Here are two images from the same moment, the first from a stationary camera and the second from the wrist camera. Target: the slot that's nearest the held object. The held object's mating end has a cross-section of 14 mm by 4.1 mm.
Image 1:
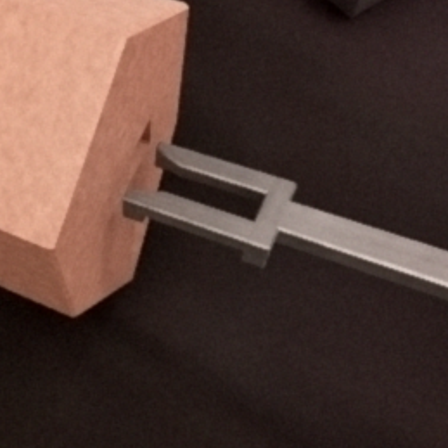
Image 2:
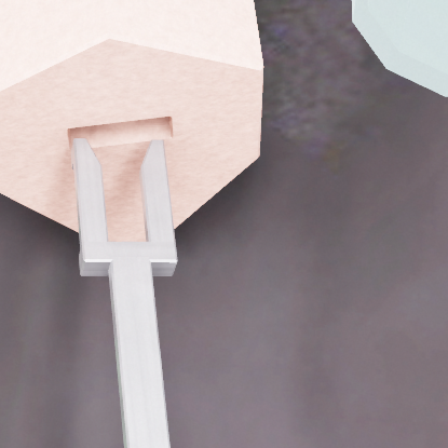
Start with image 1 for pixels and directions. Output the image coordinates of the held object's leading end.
[141, 177]
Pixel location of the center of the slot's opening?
[129, 170]
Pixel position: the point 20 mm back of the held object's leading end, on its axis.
[267, 219]
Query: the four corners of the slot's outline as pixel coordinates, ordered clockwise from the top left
[150, 117], [149, 143], [108, 222], [106, 200]
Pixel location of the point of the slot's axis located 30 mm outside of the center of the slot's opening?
[318, 239]
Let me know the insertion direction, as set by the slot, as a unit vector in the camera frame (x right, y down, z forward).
[-0.91, -0.38, 0.17]
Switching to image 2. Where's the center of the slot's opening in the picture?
[120, 133]
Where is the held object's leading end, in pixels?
[117, 145]
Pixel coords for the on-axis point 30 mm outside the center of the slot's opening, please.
[139, 309]
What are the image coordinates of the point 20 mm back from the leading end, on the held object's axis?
[127, 257]
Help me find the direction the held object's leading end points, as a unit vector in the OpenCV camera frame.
[-0.08, -0.90, 0.42]
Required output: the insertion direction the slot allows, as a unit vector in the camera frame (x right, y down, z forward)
[-0.09, -0.93, 0.35]
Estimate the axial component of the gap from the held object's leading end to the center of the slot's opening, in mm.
2
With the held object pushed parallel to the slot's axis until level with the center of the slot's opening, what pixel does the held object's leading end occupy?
[115, 133]
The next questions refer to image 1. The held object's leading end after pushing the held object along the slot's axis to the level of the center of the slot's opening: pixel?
[127, 172]
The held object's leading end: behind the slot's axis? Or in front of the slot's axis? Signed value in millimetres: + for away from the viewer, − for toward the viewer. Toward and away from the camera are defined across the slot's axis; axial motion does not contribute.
-1
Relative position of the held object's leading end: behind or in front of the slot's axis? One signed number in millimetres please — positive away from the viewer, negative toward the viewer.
-1
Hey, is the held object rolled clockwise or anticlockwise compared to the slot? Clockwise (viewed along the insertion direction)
Clockwise
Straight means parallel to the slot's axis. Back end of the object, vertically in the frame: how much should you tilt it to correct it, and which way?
2°, down
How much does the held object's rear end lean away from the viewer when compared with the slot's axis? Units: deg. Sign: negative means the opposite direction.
-4
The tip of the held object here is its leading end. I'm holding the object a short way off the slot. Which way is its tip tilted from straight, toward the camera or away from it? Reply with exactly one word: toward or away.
away
